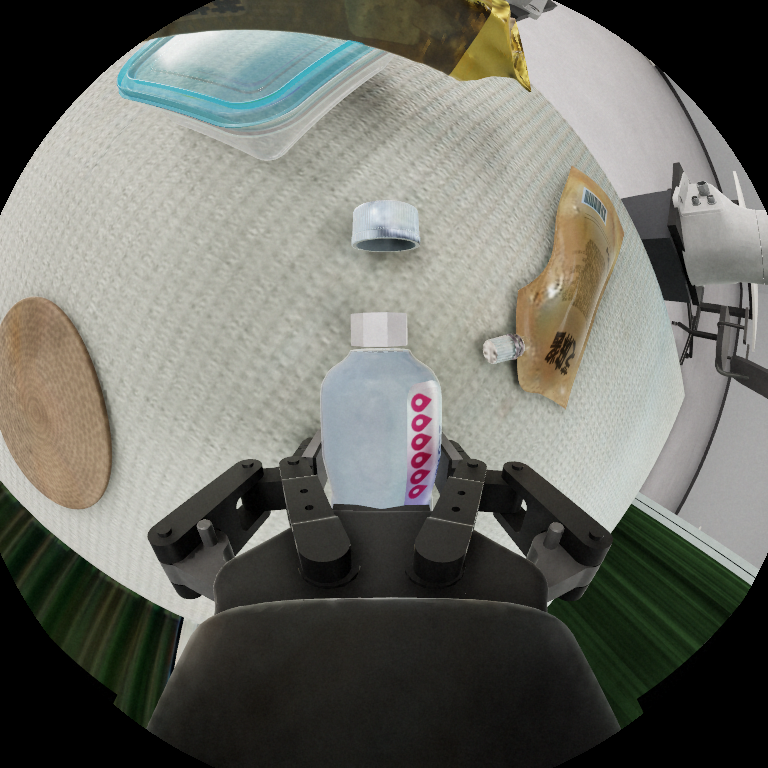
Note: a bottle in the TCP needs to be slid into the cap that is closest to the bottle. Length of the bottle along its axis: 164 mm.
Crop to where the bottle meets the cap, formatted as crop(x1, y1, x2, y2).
crop(210, 160, 590, 540)
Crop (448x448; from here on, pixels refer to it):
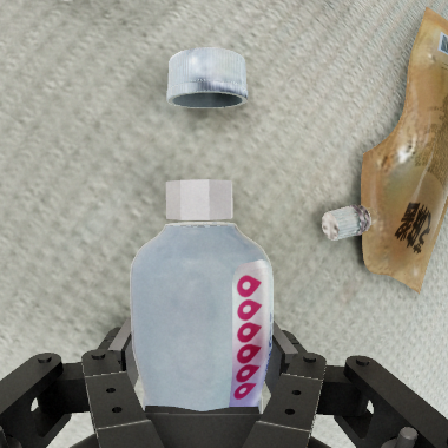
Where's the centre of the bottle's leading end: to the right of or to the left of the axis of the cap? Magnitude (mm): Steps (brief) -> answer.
Leading end at [200, 181], cap at [207, 100]
Gap along the axis ≈ 31.3 mm
Pushed straight in, it lands at [199, 98]
Its miss has a component of 7.6 px to the left
Scale that way ≈ 2.68 px/mm
Offset = 7.6 / 2.68 = 2.8 mm
So: Left, 2.8 mm
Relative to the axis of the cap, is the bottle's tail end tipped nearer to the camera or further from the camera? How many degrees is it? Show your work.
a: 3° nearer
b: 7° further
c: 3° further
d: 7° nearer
If it were straight, the bottle would be seen about 91° from end-on
It's seen about 88° from end-on
Its tail end leans 91 - 88 = 3° nearer to the camera, so its leading end points further from the camera
So: a
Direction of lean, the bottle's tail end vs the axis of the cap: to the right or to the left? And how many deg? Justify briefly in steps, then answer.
Leading end at [200, 181]
50 mm back along its center line: [200, 310]
If it were straight, that would be at [200, 308]
The difference has a component of 0.1 px to the left
At about 2.51 px/mm, that's 0.1 / 2.51 = 0.0 mm
Its tail end leans asin(0.0 / 50) = 0° that way
So: 0°
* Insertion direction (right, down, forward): [0.00, -0.97, -0.26]
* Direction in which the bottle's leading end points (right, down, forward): [0.00, -0.98, -0.20]
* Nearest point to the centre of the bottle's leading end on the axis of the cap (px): [207, 180]
